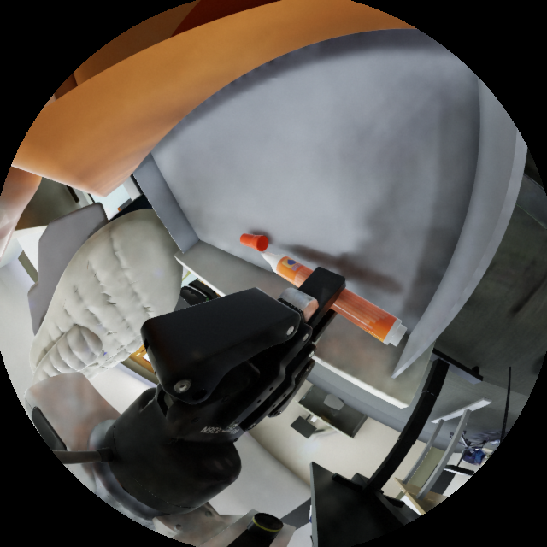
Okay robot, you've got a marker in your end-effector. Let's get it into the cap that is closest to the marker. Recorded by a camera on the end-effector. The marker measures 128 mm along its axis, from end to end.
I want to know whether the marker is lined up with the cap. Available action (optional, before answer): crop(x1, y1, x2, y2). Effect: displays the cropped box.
crop(210, 200, 310, 300)
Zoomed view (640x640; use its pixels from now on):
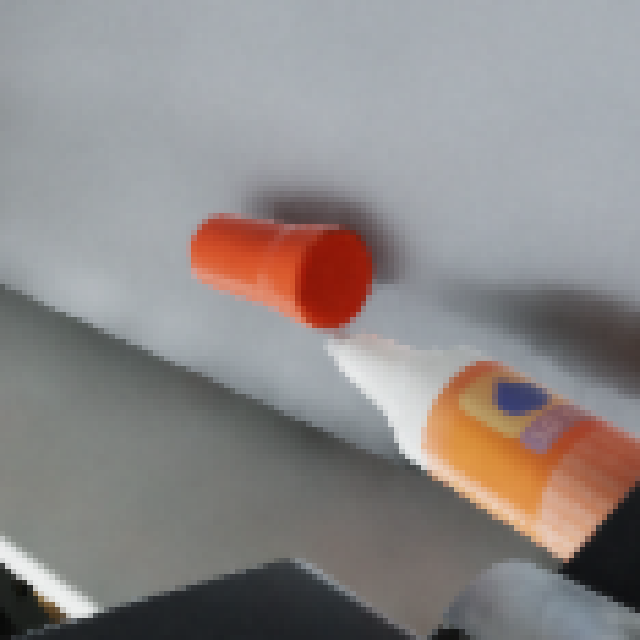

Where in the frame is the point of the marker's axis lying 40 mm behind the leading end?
(537, 460)

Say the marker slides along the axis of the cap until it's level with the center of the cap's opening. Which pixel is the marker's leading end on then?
(328, 339)

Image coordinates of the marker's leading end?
(332, 340)

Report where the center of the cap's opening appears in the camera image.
(334, 279)

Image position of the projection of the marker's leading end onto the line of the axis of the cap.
(339, 280)

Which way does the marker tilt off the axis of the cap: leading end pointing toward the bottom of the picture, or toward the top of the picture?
Up

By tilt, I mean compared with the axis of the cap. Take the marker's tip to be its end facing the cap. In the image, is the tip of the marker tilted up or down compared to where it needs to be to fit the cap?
up

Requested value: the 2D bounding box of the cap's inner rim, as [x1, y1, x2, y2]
[299, 233, 368, 324]

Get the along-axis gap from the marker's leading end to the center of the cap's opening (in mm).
1 mm

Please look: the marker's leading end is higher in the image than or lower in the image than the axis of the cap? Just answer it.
Lower

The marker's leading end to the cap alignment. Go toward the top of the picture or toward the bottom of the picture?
Up

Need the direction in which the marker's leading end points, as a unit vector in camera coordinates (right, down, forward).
[-0.63, -0.42, 0.65]
